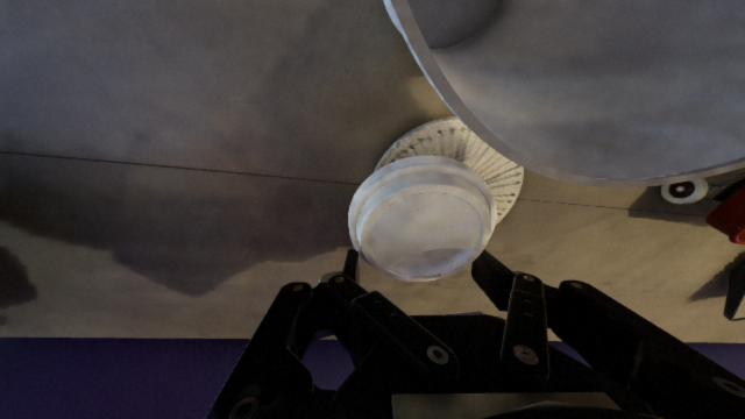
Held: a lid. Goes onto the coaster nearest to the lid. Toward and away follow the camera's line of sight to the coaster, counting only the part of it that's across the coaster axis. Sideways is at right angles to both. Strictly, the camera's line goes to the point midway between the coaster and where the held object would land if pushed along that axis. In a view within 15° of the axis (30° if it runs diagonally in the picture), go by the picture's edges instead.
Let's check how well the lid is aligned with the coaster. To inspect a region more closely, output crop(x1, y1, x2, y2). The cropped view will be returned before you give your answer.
crop(210, 0, 610, 400)
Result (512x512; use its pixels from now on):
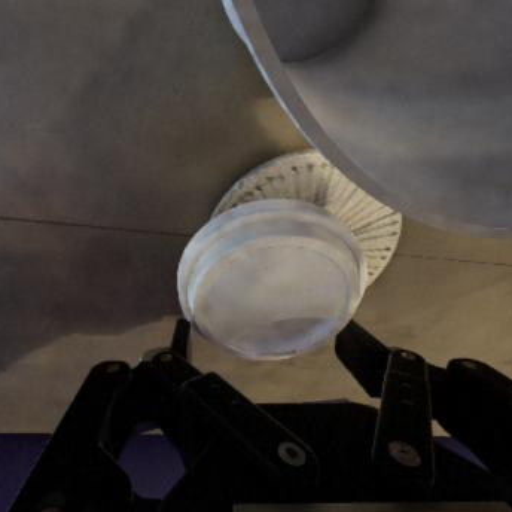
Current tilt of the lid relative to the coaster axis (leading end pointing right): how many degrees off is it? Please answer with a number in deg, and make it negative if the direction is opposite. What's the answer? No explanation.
2.6
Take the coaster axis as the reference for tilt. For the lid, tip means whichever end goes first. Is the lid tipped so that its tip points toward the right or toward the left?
Its tip points toward the right.
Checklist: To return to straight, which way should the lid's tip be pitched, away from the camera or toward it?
The tip should be pitched 2.0° toward the camera.
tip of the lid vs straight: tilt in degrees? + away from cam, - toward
+2.0°
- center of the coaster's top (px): (301, 253)
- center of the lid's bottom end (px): (267, 284)
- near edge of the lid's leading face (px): (228, 209)
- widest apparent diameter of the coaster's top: 209 px
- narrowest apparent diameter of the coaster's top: 157 px
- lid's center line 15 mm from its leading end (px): (272, 304)
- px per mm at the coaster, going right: 2.0
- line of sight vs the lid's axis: 39.9°
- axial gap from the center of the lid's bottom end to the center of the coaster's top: 15.7 mm
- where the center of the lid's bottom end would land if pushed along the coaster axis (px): (261, 265)
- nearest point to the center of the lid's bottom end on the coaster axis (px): (311, 271)
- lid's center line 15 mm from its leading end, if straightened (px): (274, 304)
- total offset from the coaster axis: 22.2 mm
